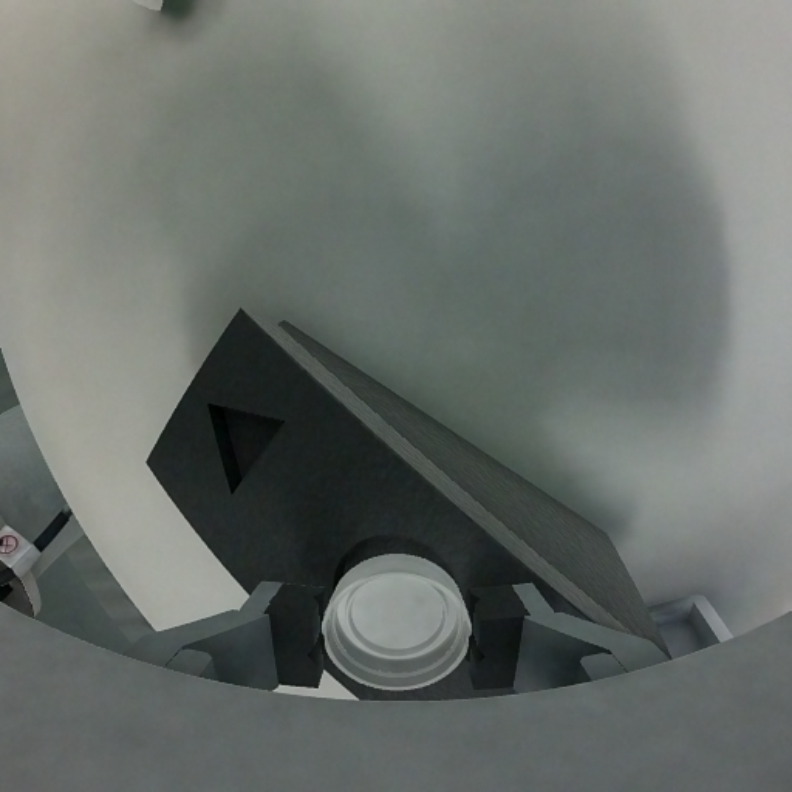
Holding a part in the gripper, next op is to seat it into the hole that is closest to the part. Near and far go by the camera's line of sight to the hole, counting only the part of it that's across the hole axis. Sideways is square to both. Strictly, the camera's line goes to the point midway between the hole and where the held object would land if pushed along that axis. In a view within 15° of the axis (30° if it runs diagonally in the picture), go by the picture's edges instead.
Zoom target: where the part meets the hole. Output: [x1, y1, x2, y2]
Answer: [310, 450, 530, 670]
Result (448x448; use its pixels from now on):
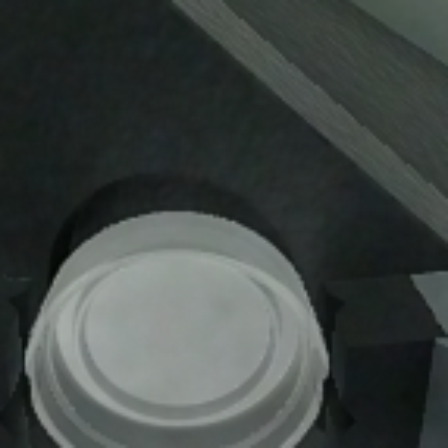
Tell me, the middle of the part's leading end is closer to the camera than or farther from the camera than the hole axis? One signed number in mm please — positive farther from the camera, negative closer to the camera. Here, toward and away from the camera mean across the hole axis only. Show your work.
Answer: Leading end at (177, 327), hole at (170, 297)
Gap along the axis ≈ 4.3 mm
Pushed straight in, it lands at (186, 313)
Its miss has a component of 4.8 px farther from the camera
Scale that way ≈ 7.0 px/mm
Offset = 4.8 / 7.0 = 0.7 mm
=> 0.7
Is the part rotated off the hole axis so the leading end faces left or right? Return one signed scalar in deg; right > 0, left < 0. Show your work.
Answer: Leading end at (177, 327)
10 mm back along its center line: (176, 372)
If it were straight, that would be at (153, 365)
The difference has a component of 23.6 px right
At about 9.24 px/mm, that's 23.6 / 9.24 = 2.6 mm
Its tail end leans asin(2.6 / 10) = 15° that way, so its leading end points left
=> -15
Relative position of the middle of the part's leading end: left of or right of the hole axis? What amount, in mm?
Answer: 2.8 mm right
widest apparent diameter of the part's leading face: 264 px
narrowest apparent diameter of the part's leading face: 219 px
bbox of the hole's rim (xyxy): [48, 172, 302, 407]
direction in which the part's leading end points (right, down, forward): [0.01, 0.00, 1.00]
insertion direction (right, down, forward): [0.26, 0.08, 0.96]
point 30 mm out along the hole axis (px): (81, 417)
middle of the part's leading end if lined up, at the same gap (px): (160, 311)
